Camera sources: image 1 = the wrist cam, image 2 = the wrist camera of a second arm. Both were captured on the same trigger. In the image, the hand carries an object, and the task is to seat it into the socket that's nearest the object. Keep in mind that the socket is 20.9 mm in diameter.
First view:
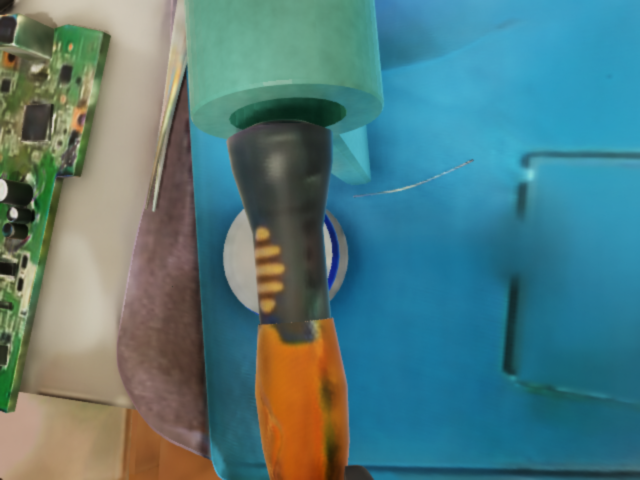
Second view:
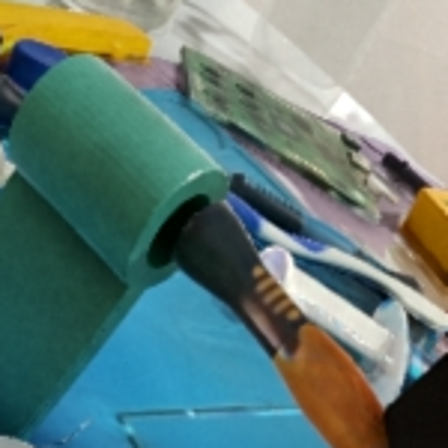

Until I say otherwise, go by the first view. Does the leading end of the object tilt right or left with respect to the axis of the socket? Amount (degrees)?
Left, 1°

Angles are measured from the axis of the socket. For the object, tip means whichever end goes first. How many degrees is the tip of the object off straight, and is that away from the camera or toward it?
2°, toward the camera

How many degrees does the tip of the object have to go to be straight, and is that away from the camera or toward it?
2°, away from the camera

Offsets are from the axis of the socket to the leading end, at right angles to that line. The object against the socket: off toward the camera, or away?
toward the camera
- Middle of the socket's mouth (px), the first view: (288, 117)
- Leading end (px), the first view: (279, 127)
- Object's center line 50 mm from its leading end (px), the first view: (304, 420)
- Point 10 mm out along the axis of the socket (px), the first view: (292, 171)
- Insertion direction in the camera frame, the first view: [-0.08, -0.99, 0.12]
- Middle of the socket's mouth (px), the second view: (179, 231)
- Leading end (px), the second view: (194, 227)
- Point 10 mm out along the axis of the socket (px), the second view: (209, 263)
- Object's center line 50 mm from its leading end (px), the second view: (342, 406)
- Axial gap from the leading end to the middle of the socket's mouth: 3 mm
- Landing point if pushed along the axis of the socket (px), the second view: (186, 218)
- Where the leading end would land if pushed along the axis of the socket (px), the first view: (278, 112)

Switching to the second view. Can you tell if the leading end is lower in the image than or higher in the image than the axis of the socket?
Higher

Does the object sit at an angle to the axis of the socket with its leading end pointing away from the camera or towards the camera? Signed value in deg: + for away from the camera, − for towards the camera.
-1
